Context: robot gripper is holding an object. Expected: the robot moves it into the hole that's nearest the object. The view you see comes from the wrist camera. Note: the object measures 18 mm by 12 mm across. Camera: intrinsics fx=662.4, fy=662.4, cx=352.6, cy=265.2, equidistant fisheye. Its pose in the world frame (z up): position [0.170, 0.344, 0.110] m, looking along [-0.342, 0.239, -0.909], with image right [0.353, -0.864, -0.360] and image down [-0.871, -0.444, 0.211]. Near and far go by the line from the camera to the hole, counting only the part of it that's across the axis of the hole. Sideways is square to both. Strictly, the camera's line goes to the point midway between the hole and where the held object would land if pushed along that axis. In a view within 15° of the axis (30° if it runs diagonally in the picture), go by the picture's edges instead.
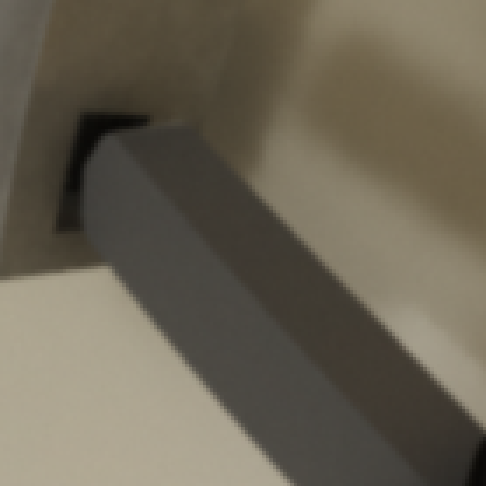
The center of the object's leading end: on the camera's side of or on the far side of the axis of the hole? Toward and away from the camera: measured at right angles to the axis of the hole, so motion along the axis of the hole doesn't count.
camera's side
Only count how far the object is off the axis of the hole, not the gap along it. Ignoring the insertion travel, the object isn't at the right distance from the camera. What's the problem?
It's too close to the camera.
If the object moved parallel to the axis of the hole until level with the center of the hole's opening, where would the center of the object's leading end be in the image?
(103, 150)
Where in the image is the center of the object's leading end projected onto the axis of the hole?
(117, 185)
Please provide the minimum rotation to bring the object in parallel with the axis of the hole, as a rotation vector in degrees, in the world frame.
[-3, 3, 14]
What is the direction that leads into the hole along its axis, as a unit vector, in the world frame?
[0.00, 0.97, -0.22]
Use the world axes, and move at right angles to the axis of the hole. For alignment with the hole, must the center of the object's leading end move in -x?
yes
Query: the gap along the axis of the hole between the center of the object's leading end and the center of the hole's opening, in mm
4.4 mm
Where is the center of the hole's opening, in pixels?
(101, 173)
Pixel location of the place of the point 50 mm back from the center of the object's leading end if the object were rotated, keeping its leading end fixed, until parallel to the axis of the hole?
(405, 358)
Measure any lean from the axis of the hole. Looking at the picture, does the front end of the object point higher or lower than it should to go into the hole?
higher
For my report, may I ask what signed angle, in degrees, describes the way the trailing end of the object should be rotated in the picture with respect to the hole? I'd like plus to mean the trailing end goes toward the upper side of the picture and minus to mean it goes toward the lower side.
+11°
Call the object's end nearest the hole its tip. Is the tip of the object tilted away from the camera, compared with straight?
No
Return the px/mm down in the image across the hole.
6.8
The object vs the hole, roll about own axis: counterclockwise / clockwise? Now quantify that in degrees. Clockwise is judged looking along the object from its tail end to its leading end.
counterclockwise, 11°
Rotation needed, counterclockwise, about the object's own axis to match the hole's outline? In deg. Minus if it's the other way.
-11
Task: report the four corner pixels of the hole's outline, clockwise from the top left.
(81, 112), (150, 116), (120, 227), (53, 233)
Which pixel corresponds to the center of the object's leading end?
(119, 161)
